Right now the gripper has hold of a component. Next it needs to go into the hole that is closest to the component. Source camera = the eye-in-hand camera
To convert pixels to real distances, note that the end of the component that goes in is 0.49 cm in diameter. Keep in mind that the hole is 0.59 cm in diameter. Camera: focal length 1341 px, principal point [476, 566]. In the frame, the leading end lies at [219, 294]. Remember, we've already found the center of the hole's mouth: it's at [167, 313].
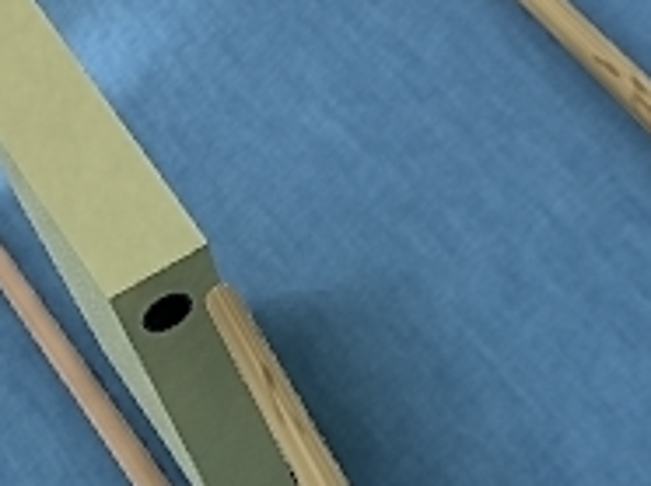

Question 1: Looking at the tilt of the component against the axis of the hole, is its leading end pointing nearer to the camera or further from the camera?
further
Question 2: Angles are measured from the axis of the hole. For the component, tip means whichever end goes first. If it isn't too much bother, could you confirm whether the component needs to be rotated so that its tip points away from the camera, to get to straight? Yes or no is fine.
No
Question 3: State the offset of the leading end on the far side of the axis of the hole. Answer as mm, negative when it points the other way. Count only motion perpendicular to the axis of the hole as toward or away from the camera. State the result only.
-9
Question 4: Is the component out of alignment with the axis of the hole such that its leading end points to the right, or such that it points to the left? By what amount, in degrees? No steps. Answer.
right, 5 deg
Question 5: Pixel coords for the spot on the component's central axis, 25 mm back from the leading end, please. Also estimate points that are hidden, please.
[304, 449]
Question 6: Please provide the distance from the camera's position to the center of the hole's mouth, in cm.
17.6 cm
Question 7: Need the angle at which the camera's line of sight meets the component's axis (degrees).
49 deg
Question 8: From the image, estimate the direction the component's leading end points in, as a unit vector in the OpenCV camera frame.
[-0.46, -0.77, 0.44]
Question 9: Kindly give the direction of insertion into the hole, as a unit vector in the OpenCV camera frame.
[-0.56, -0.77, 0.31]
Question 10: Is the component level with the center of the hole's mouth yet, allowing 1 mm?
no
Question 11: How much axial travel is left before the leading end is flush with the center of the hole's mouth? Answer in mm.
8 mm
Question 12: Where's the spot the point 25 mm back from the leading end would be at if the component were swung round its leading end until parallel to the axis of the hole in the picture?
[330, 451]
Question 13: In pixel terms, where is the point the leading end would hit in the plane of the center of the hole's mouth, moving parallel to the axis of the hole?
[186, 248]
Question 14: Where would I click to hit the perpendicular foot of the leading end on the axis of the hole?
[198, 357]
